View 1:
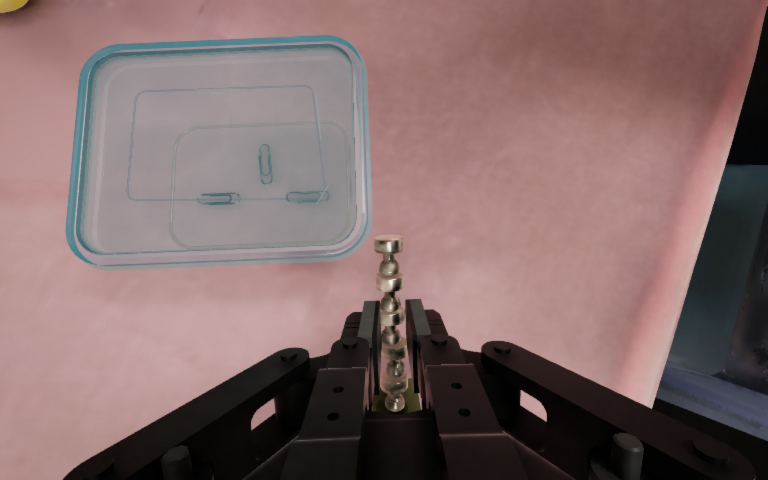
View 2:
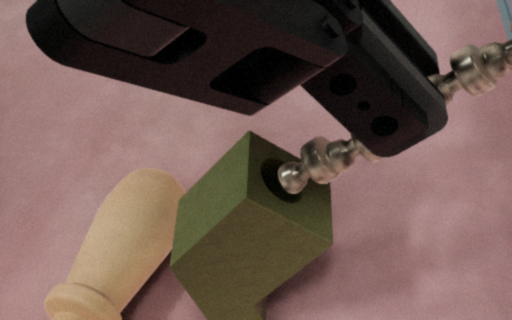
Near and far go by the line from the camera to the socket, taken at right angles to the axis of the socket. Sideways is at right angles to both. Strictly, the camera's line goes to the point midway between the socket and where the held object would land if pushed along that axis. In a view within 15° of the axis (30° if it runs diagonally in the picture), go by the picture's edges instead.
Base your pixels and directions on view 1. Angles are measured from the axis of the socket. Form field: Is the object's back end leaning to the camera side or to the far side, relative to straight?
The back end leans 12° to the far side.
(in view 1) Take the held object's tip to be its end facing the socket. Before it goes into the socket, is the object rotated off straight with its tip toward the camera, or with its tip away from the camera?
It's rotated with its tip toward the camera.
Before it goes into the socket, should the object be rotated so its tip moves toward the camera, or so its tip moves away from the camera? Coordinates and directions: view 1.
It should be rotated so its tip moves away from the camera.
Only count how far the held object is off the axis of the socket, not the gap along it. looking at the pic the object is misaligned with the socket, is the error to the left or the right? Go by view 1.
to the right
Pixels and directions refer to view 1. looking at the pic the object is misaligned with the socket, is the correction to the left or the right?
to the left
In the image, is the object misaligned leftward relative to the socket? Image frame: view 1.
No
